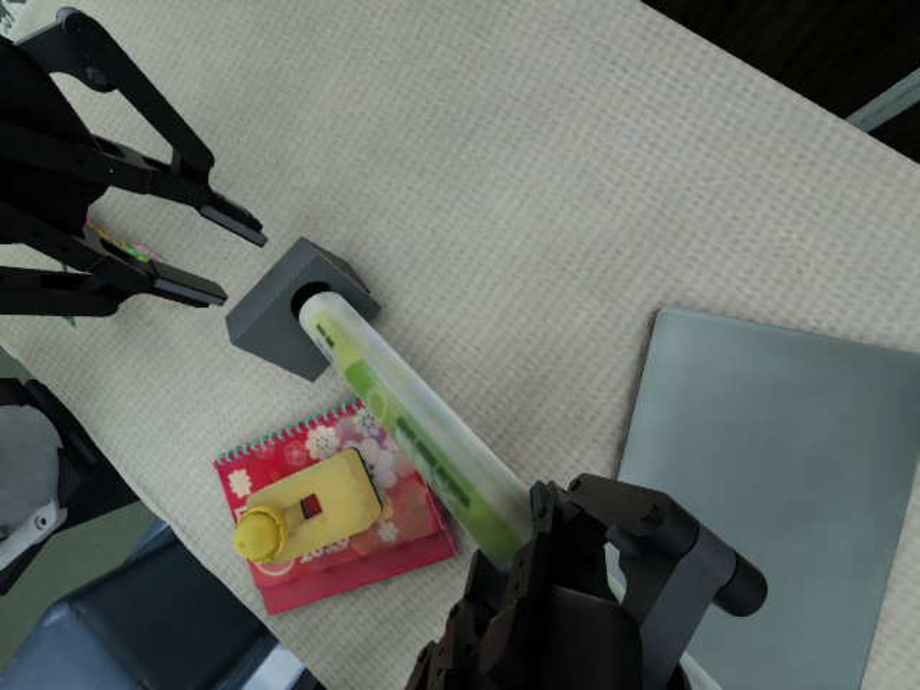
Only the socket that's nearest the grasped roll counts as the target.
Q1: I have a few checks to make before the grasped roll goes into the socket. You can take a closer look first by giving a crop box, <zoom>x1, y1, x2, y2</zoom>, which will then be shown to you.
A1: <zoom>240, 210, 460, 430</zoom>
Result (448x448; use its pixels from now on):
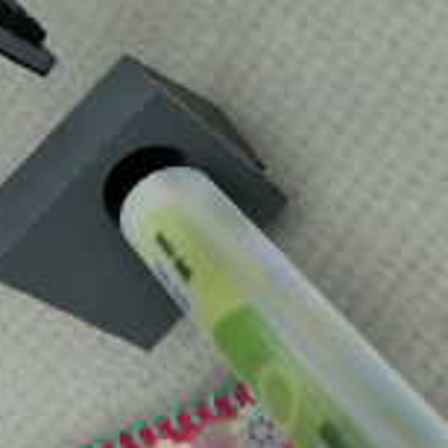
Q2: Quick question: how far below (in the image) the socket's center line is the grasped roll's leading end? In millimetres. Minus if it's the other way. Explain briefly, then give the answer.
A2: Leading end at (167, 207), socket at (157, 193)
Gap along the axis ≈ 4.3 mm
Pushed straight in, it lands at (164, 202)
Its miss has a component of 10.8 px toward the bottom of the picture
Scale that way ≈ 2.32 px/mm
Offset = 10.8 / 2.32 = 4.7 mm
Final answer: +4.7
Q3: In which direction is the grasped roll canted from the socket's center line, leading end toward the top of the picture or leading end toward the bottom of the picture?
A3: up
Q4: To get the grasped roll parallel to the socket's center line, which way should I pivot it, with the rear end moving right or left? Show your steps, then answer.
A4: Leading end at (167, 207)
50 mm back along its center line: (235, 284)
If it were straight, that would be at (211, 270)
The difference has a component of 20.9 px right
At about 2.97 px/mm, that's 20.9 / 2.97 = 7.0 mm
Its rear end leans asin(7.0 / 50) = 8° that way, so its leading end points left
Final answer: left
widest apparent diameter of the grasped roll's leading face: 101 px
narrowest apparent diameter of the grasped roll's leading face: 74 px
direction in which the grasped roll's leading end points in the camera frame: [-0.67, -0.59, 0.46]
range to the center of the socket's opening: 28.9 cm
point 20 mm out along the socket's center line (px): (173, 216)
